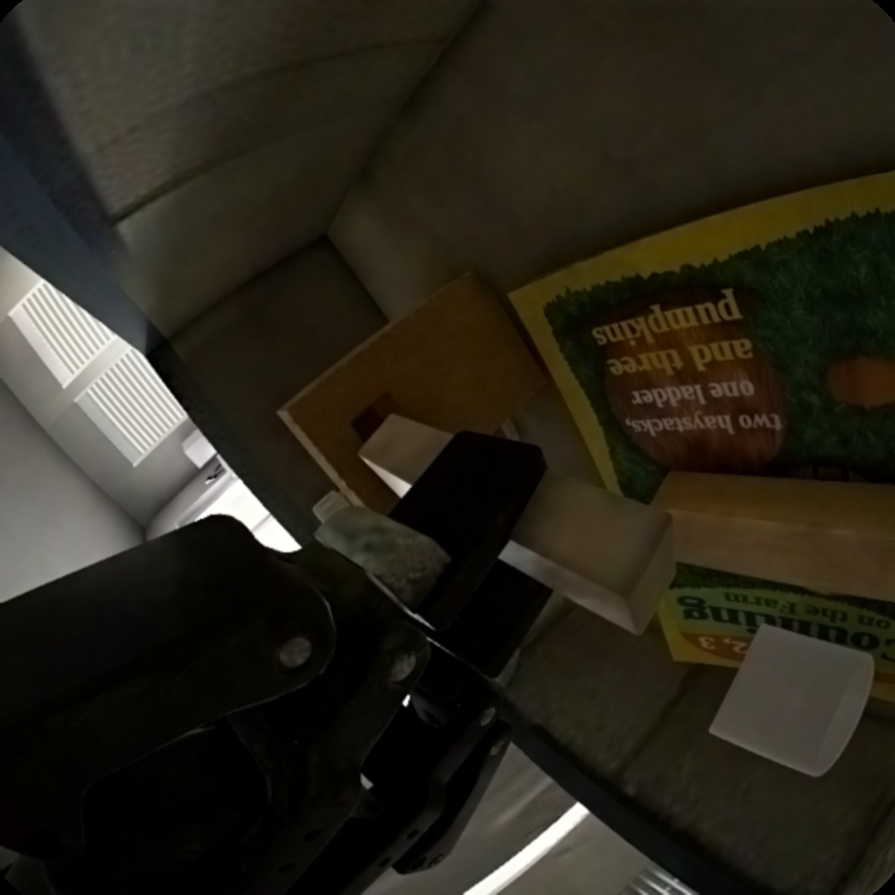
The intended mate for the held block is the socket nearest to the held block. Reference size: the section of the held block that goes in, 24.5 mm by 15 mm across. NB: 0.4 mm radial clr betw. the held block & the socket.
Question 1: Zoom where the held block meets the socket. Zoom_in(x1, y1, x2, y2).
zoom_in(300, 250, 750, 700)
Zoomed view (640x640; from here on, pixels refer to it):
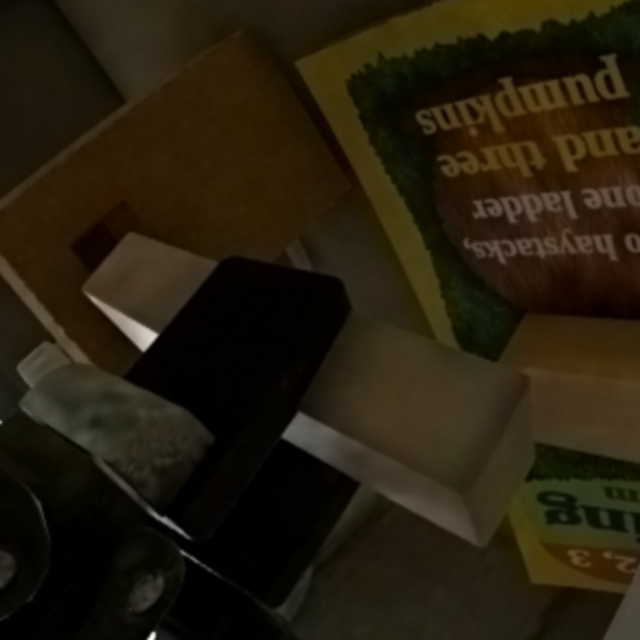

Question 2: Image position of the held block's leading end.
(138, 297)

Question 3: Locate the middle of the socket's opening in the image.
(132, 267)

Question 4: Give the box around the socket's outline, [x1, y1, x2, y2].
[68, 198, 191, 334]

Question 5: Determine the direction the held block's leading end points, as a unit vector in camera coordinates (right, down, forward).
[-0.65, -0.26, 0.71]

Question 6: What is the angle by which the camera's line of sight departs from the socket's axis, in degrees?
20°

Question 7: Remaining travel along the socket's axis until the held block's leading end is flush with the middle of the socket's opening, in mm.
10.7 mm

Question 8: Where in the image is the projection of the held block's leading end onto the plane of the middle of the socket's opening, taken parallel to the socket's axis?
(121, 292)

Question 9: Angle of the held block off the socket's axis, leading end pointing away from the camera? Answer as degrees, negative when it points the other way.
-17

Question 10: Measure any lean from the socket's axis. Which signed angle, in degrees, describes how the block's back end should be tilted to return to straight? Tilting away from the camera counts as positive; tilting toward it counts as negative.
-17°

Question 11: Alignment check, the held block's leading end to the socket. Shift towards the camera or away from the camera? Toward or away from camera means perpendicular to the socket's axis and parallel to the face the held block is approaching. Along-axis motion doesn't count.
Away

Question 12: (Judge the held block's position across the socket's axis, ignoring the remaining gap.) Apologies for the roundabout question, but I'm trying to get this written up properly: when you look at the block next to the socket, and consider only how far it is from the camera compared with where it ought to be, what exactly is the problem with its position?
It's too close to the camera

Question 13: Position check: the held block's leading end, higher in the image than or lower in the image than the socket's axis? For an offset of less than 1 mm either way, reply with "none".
Lower

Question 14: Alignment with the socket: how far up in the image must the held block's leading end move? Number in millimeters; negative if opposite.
+5.7

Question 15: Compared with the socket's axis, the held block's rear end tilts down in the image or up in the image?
Down

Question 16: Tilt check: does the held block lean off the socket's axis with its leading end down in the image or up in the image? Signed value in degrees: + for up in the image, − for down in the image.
+8

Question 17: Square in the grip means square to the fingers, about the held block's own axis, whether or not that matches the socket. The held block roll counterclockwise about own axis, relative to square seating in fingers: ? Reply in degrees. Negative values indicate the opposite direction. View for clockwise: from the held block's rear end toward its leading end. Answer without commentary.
+6

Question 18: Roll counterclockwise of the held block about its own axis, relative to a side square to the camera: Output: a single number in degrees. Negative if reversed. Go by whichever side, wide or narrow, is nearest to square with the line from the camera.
-17

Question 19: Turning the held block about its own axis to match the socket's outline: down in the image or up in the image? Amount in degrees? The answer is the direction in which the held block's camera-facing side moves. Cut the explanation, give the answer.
Up, 8°

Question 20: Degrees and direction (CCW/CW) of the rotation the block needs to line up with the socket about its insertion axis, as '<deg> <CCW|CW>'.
8 CW
